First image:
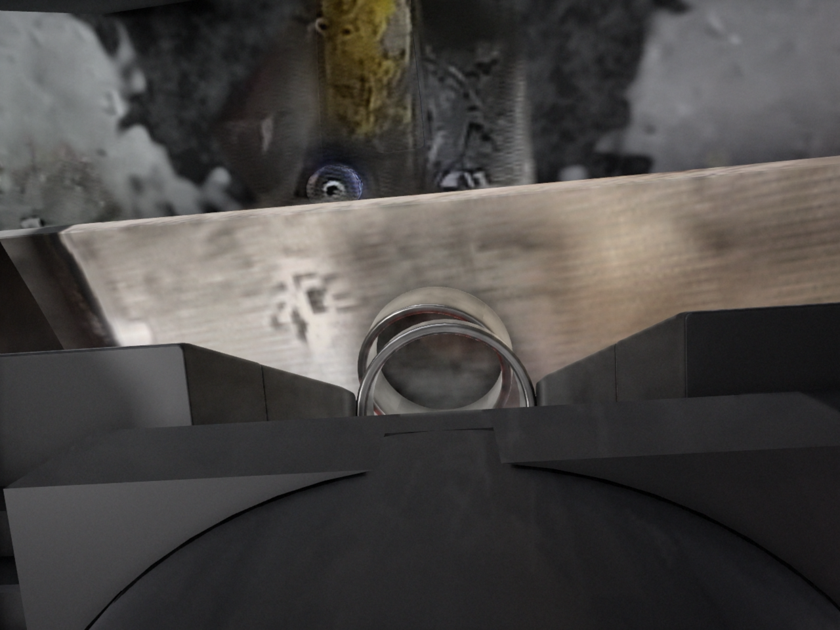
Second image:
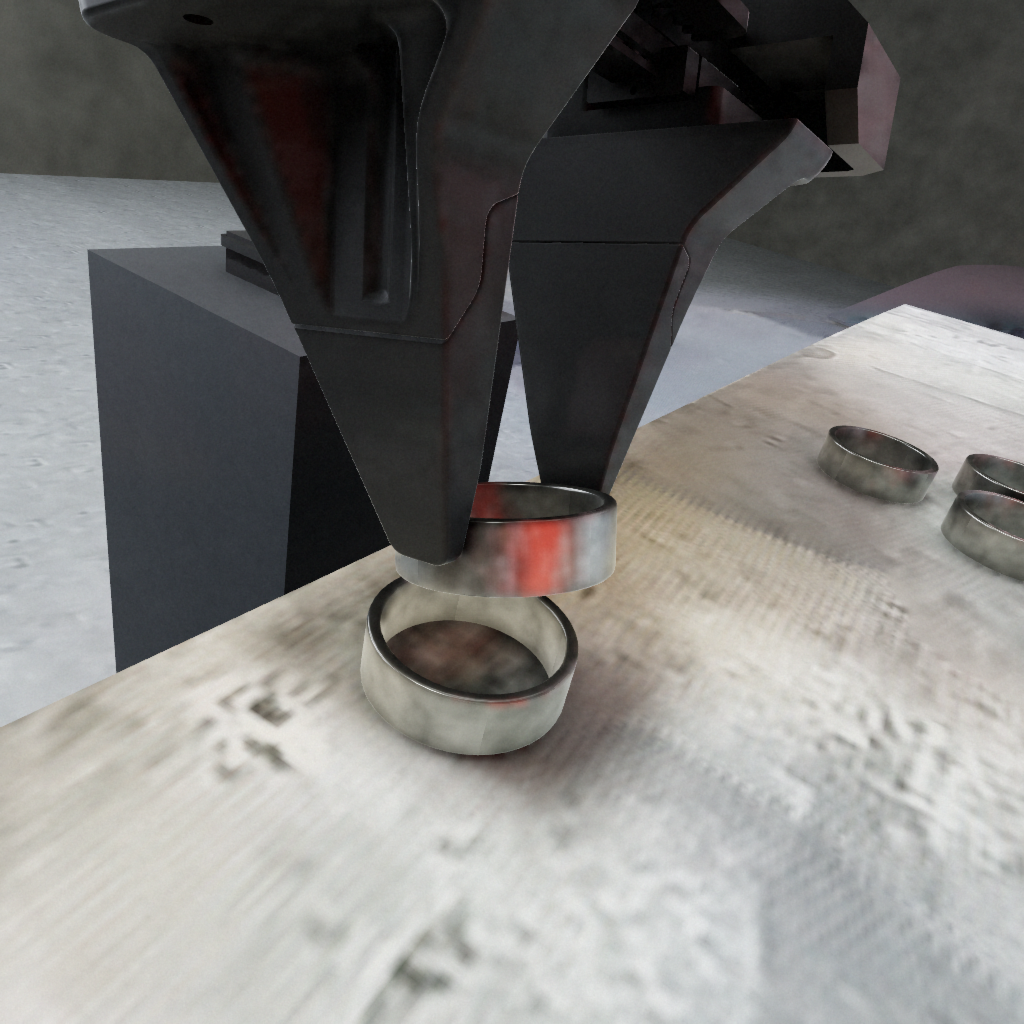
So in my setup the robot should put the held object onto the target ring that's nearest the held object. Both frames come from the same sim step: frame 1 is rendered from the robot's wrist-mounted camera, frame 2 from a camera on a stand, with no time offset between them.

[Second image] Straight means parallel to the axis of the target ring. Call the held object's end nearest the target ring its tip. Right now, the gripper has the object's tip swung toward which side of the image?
Right

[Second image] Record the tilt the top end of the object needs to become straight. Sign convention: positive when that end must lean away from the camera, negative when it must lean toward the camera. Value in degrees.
-17°

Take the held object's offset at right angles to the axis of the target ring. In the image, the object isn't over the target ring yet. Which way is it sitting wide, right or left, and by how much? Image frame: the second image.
Right, 2.8 mm

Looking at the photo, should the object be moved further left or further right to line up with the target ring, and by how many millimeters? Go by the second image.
Further left, 2.8 mm

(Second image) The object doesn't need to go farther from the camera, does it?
No, it doesn't.
